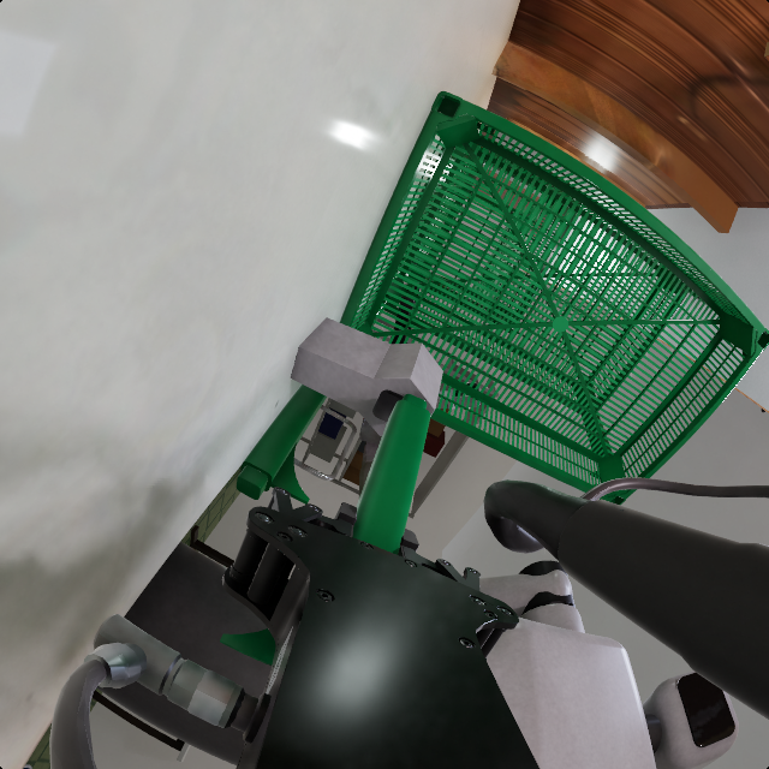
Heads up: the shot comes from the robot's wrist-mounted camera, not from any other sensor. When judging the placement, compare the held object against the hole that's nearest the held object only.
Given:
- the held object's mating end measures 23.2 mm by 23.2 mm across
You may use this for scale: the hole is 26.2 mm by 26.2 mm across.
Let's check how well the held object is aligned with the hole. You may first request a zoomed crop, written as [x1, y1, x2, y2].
[330, 340, 490, 500]
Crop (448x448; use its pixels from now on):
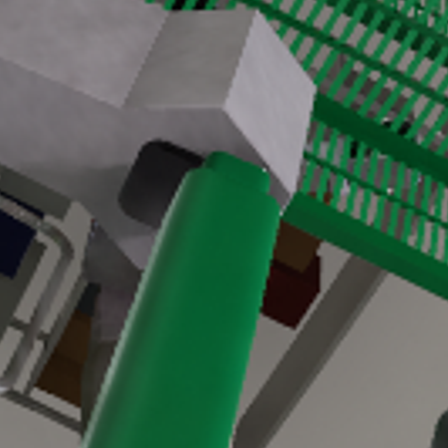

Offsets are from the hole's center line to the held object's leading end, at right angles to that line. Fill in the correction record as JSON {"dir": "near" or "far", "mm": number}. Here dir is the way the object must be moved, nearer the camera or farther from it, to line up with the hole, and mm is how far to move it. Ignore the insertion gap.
{"dir": "far", "mm": 9.7}

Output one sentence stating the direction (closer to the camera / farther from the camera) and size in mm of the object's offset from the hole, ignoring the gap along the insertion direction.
The object is 9.7 mm closer to the camera.

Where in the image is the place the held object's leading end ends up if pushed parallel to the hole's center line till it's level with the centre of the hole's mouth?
[232, 178]

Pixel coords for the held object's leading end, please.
[230, 183]

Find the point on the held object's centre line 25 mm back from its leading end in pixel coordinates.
[211, 249]

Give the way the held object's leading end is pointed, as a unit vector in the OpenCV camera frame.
[0.22, -0.52, 0.82]

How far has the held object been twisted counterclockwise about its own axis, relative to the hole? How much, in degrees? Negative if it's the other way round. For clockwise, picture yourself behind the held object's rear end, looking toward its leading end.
1

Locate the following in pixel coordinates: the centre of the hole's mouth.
[178, 194]

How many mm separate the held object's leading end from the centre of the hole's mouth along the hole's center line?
2.3 mm

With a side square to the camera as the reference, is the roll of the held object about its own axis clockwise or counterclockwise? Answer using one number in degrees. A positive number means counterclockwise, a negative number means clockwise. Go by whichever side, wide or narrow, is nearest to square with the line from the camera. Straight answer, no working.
-9

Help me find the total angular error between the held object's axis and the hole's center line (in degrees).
0
